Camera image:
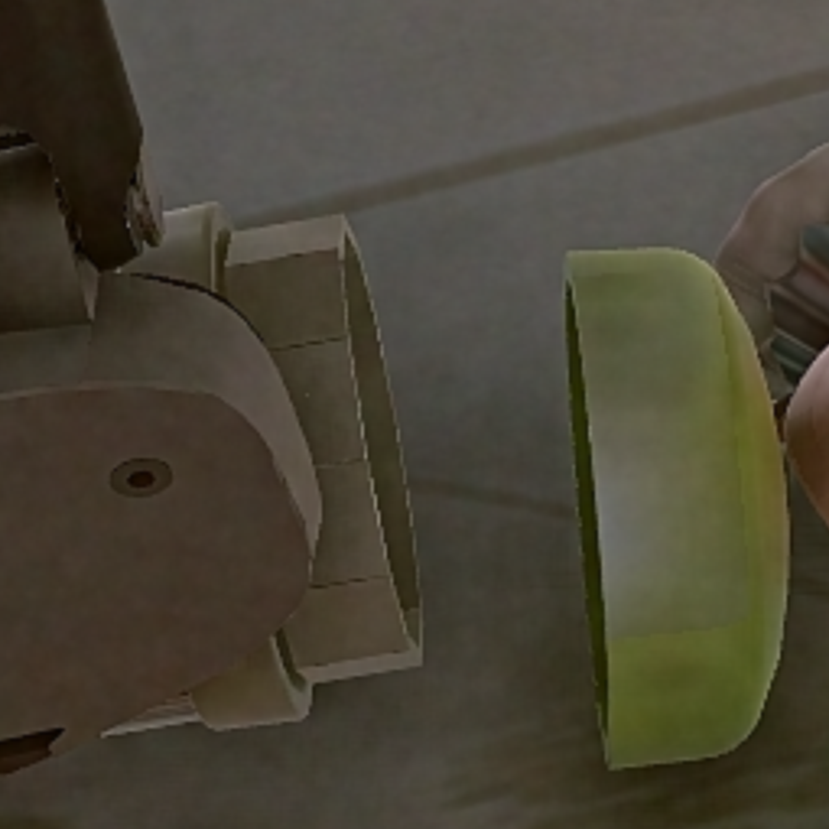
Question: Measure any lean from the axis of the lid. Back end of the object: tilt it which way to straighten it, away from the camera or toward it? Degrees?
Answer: Toward the camera, 4°

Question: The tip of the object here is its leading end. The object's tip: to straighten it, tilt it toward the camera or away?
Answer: Away, by 4°.

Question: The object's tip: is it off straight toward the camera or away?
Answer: Toward, by 4°.

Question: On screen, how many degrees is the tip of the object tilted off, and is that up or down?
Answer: 5°, up

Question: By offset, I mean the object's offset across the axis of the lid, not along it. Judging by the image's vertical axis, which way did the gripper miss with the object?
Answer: Up

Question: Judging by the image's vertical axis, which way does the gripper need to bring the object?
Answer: Down

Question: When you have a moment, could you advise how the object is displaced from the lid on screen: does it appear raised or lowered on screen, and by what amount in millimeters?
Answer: Raised, 7 mm
